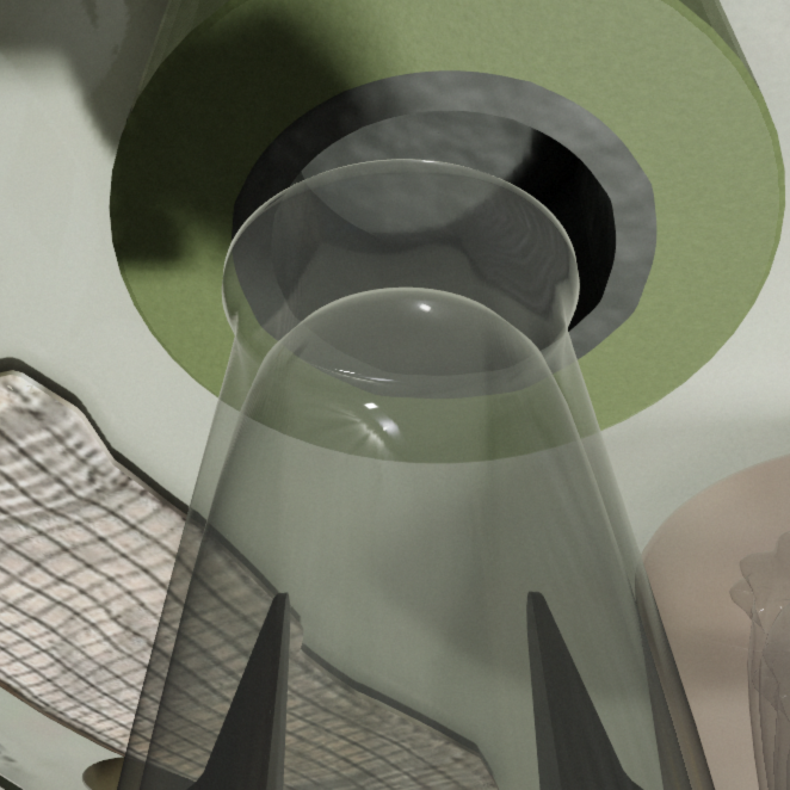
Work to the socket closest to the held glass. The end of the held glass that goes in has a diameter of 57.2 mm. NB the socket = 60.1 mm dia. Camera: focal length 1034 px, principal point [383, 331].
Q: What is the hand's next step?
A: Tilt the held glass's back end 8 degrees towards the camera, pivoting on its leading end. Shift the held glass 7 mm right and 6 mm away from the camera. Then guide it straight in.
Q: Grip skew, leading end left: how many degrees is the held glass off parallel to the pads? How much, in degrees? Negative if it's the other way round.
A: 0
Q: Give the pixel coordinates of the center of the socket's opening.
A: [443, 259]
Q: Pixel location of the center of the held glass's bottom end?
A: [400, 279]
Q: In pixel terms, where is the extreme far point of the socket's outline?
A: [442, 378]
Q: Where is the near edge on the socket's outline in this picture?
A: [443, 109]
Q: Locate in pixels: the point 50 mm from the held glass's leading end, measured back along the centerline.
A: [406, 563]
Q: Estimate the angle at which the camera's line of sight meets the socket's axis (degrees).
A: 40 degrees
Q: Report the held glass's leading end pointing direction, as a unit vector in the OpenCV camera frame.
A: [-0.01, -0.79, 0.61]
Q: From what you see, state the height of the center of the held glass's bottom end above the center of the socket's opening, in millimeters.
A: 11 mm
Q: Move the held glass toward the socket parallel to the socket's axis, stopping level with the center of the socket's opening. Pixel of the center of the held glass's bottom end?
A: [400, 235]
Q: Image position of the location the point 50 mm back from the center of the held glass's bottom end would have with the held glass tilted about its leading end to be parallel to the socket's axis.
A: [397, 537]
